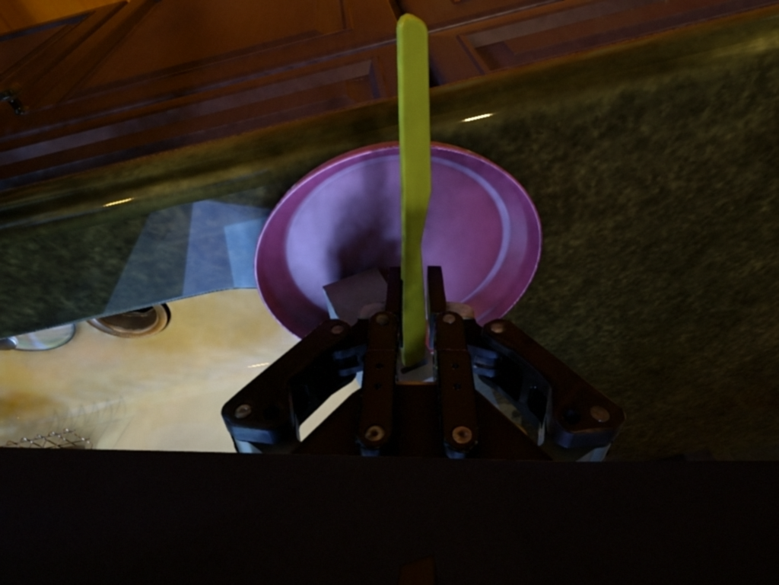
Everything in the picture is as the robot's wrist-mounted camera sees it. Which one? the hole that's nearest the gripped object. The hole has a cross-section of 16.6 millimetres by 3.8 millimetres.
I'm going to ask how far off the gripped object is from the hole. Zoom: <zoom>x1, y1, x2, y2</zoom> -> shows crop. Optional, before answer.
<zoom>350, 290, 460, 400</zoom>
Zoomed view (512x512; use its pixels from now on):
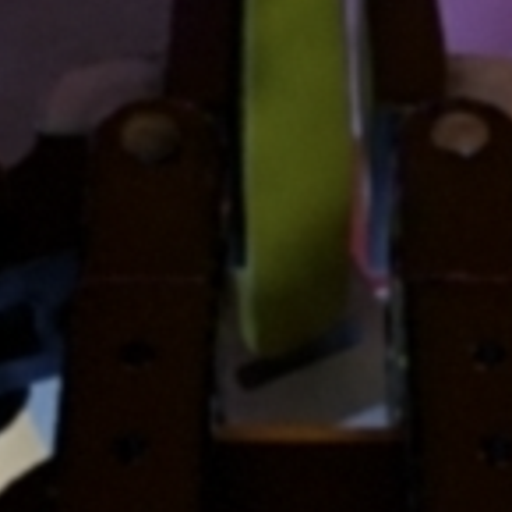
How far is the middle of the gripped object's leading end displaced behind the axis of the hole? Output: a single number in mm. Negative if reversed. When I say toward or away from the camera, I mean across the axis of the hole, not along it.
1.7
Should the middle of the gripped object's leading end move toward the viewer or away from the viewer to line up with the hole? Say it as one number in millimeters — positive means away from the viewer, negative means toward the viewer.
-1.7
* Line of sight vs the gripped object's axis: 40.7°
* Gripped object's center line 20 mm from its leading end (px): [295, 225]
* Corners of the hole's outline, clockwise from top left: [230, 369], [352, 318], [367, 341], [244, 394]
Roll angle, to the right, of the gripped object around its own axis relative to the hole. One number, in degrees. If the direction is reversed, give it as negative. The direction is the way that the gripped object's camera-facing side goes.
8.1
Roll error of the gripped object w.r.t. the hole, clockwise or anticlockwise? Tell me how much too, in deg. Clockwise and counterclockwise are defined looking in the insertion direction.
8.1° anticlockwise
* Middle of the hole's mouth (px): [299, 355]
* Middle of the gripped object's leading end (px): [296, 340]
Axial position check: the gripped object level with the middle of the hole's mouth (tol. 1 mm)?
Yes
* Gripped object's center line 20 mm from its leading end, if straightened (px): [292, 240]
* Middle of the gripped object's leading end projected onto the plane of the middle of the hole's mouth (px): [296, 343]
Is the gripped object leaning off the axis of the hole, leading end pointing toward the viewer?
Yes
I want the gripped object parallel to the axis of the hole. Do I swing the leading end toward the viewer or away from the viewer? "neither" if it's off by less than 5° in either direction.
Away
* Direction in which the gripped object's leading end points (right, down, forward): [0.05, 0.76, 0.64]
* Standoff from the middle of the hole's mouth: 0.8 mm
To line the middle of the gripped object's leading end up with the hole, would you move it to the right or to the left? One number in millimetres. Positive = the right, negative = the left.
0.2
